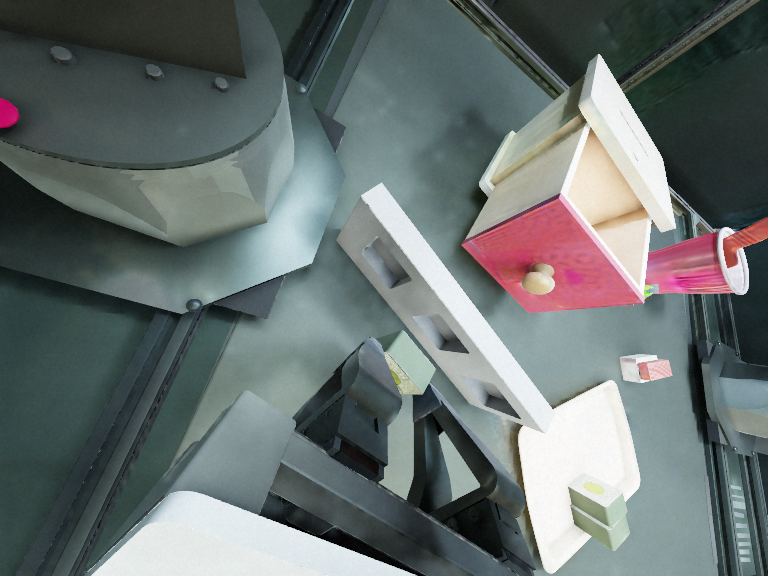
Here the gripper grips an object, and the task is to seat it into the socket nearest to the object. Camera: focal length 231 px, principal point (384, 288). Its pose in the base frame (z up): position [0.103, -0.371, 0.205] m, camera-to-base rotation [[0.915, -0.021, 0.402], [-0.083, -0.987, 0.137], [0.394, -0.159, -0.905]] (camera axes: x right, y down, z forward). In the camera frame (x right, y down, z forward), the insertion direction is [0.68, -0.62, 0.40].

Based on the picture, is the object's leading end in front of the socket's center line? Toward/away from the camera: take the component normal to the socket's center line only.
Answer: Yes
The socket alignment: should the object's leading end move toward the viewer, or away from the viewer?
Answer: Away
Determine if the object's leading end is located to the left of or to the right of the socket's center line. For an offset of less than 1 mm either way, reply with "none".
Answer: Left
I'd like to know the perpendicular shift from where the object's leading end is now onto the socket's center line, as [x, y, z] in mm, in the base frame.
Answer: [8.2, -10.8, -3.3]
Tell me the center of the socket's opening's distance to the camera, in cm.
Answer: 19.8 cm
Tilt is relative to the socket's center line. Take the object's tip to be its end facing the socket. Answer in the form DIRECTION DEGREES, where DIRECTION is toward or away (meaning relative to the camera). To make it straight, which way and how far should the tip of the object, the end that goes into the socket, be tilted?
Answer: toward 14
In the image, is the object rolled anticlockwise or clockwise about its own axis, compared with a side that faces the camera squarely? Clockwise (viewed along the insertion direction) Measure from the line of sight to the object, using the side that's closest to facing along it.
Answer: Clockwise
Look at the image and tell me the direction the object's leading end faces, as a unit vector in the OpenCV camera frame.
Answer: [0.55, -0.55, 0.63]
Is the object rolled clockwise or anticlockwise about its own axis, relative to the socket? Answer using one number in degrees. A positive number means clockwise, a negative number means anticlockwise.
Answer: -1
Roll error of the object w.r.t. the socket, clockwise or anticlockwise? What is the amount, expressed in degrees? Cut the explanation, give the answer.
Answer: Anticlockwise, 1 deg
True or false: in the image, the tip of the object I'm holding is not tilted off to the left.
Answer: False
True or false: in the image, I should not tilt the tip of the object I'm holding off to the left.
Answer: True
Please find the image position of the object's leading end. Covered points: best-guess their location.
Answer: (403, 353)
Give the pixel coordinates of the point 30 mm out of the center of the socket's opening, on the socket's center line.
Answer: (416, 361)
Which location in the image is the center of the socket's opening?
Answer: (438, 333)
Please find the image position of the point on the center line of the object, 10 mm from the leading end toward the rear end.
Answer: (396, 363)
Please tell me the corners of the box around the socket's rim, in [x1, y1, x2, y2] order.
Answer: [411, 313, 470, 354]
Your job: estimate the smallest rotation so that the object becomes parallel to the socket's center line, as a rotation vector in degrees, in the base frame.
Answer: [9, -12, 0]
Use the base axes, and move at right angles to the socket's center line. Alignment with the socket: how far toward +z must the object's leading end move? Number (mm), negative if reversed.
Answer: -3.3
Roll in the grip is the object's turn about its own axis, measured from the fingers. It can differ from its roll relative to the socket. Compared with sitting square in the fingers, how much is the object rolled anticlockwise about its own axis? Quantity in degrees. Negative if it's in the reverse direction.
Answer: -1
